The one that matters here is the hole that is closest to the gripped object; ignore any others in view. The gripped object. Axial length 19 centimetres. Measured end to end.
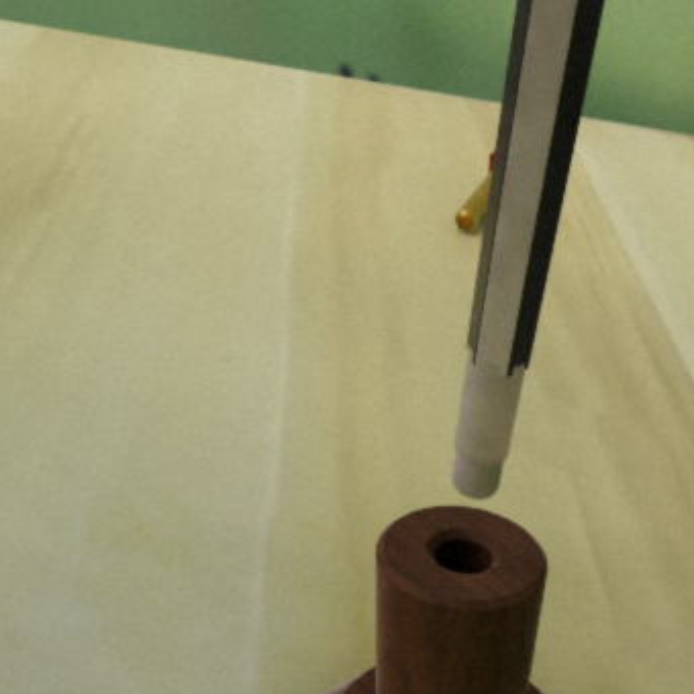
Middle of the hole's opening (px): (463, 550)
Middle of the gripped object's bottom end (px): (474, 486)
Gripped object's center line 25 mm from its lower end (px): (504, 318)
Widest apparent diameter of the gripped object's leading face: 49 px
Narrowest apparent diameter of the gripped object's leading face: 30 px
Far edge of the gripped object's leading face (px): (475, 471)
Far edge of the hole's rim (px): (465, 531)
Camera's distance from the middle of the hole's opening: 14.7 cm
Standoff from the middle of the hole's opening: 13 mm
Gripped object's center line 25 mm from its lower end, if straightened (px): (490, 304)
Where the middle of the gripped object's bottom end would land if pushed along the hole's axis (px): (467, 561)
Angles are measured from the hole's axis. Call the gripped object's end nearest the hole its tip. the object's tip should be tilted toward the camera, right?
yes
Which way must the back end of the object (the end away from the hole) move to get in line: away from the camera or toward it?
Away from the camera
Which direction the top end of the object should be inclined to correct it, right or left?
It should be inclined to the left.
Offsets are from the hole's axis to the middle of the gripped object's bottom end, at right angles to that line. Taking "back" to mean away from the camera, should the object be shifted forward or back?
back
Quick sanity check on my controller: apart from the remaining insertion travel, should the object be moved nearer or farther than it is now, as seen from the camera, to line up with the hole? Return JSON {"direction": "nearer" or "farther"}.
{"direction": "farther"}
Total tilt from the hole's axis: 8 deg
